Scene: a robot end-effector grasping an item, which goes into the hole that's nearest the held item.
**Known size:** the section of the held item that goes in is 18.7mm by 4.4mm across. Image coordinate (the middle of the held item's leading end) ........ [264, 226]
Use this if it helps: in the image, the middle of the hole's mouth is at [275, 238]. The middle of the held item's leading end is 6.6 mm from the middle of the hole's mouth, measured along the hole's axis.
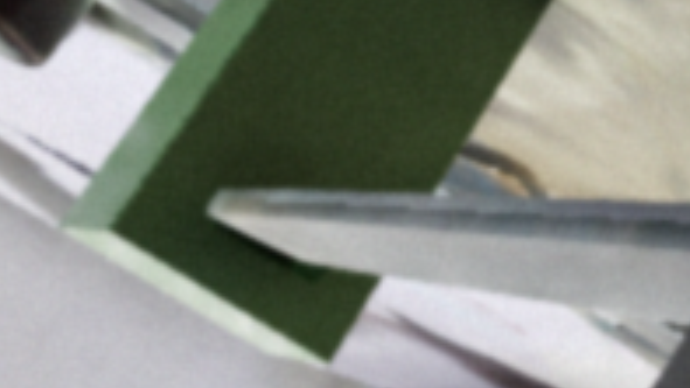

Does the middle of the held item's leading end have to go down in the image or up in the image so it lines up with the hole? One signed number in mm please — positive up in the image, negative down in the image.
-1.7

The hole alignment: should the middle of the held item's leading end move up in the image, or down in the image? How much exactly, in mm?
Down, 1.7 mm

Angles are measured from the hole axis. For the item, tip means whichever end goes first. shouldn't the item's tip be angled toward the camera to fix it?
yes

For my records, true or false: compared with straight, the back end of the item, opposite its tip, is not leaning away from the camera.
True

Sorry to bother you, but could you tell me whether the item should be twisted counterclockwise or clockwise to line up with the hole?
Clockwise

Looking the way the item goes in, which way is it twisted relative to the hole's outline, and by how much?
Counterclockwise, 5°

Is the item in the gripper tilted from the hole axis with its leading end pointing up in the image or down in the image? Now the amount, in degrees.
Up, 1 degree

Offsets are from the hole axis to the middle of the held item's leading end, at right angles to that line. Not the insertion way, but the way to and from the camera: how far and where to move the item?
4.3 mm farther from the camera

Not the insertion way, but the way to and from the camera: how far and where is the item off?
4.3 mm too close to the camera
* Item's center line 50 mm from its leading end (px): [356, 236]
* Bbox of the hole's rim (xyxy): [210, 187, 337, 287]
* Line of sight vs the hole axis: 19 degrees
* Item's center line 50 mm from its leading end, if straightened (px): [394, 234]
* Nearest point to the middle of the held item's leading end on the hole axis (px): [290, 239]
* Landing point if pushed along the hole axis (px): [249, 225]
